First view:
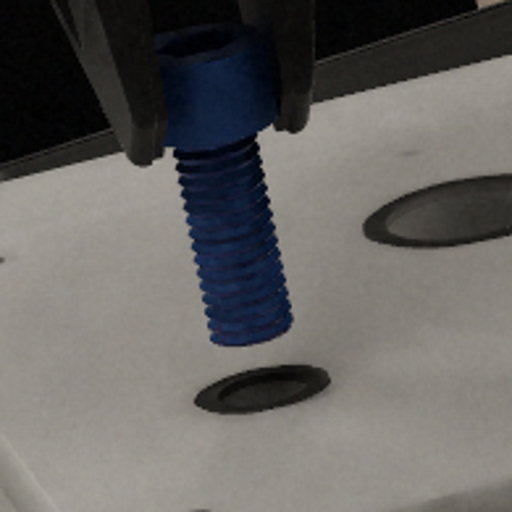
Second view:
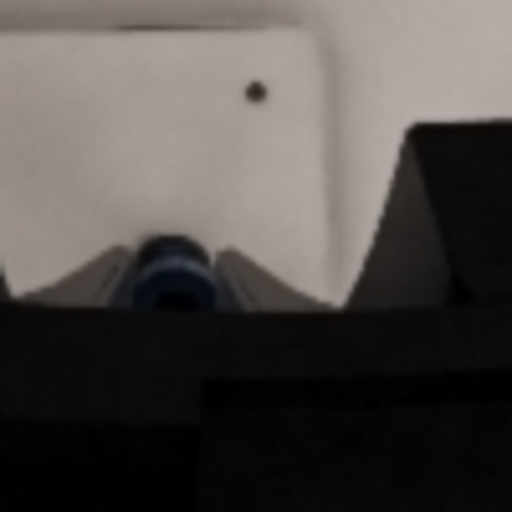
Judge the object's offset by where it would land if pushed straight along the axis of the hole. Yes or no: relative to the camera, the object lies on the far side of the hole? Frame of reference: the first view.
No
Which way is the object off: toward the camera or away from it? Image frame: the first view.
Toward the camera, 1.7 mm.
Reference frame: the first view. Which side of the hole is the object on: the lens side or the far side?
the lens side
